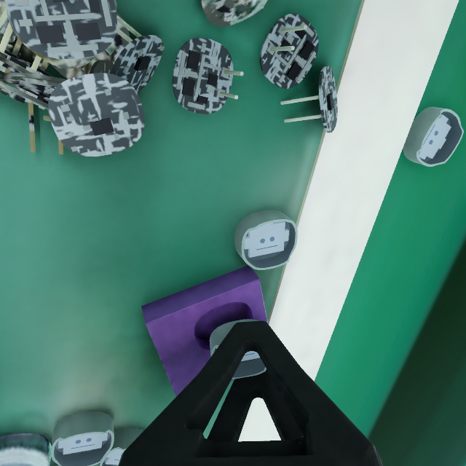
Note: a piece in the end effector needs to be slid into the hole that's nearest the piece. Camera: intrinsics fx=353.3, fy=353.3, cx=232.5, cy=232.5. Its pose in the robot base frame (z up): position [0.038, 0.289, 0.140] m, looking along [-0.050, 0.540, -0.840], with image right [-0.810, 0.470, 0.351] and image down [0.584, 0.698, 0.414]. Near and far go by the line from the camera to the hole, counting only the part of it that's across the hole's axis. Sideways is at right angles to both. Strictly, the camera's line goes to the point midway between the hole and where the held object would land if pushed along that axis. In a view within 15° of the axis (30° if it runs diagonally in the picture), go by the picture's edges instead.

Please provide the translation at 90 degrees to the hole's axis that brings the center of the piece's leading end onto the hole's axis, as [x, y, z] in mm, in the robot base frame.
[2.5, -6.9, 0.0]
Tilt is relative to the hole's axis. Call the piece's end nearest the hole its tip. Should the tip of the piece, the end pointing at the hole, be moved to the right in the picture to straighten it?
No
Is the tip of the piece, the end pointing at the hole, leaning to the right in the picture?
Yes
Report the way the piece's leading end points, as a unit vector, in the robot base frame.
[-0.22, 0.09, -0.97]
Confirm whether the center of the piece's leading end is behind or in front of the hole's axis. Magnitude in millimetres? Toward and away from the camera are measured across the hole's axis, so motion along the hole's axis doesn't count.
6.4 mm behind
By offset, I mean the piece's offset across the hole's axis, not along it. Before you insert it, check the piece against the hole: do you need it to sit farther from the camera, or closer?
Closer
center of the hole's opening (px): x=224, y=326
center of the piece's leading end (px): x=239, y=339
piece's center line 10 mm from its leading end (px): x=242, y=355
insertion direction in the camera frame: [-0.35, -0.41, 0.84]
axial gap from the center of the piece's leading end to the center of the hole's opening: 6.0 mm
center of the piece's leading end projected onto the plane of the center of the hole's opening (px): x=235, y=331
